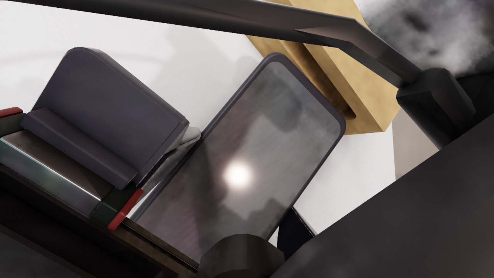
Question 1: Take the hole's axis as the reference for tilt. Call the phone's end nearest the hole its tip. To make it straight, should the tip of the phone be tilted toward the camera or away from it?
The tip should be tilted 9° away from the camera.

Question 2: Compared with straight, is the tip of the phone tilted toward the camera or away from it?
The tip is tilted 9° toward the camera.

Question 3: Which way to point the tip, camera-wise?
Away from the camera.

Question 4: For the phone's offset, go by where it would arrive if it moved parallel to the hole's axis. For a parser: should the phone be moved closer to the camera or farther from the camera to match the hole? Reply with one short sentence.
It should be moved closer to the camera.

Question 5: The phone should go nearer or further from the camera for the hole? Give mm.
Nearer, 2 mm.

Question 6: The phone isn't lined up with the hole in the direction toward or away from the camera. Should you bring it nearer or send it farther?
Nearer

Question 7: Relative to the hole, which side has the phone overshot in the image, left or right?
Right

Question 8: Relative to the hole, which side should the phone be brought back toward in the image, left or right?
Left
